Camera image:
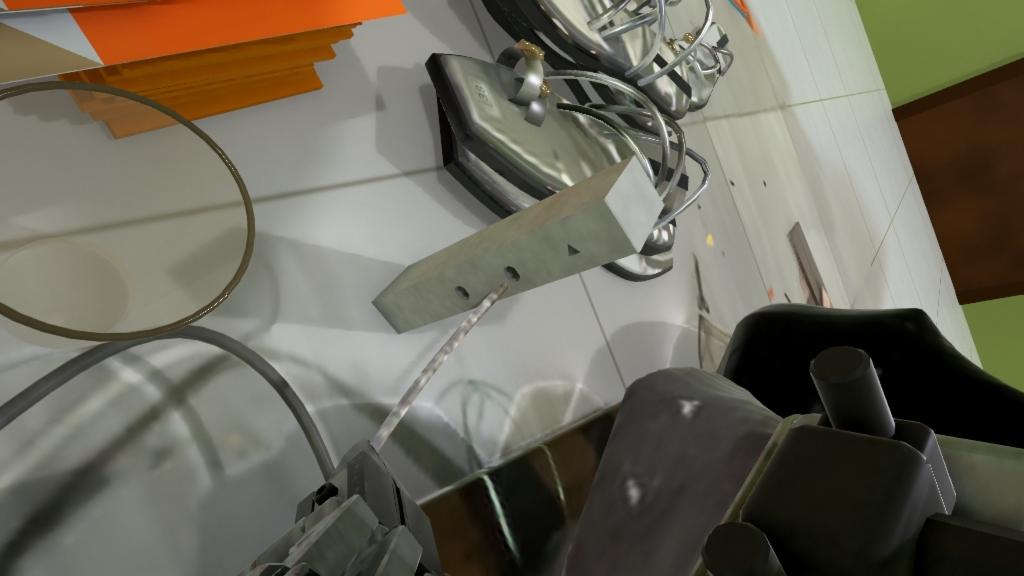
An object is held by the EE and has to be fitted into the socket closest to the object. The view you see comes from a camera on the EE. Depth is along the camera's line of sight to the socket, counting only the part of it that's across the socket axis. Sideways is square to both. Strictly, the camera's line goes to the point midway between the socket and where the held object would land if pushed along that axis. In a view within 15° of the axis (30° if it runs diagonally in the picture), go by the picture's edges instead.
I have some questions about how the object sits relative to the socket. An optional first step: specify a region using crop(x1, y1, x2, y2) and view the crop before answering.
crop(450, 230, 550, 330)
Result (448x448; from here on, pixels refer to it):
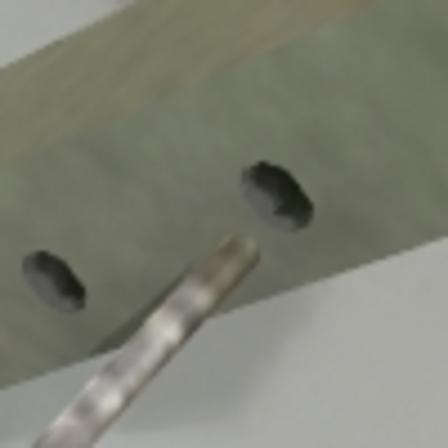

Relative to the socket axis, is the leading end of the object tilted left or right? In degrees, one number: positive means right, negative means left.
0

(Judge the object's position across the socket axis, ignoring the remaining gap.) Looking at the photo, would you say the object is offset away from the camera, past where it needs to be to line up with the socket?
Yes

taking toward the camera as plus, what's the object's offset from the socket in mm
-2.7 mm

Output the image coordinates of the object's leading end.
(243, 247)

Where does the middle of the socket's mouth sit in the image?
(276, 197)

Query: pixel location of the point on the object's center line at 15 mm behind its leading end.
(164, 349)

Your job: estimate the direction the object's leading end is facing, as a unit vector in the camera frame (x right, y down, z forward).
[0.45, -0.60, 0.66]

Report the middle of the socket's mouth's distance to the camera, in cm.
22.2 cm

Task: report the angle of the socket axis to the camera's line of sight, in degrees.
47

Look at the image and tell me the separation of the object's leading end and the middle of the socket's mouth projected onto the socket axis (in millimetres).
5.0

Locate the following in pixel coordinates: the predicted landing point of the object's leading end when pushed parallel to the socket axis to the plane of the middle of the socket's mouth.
(268, 216)
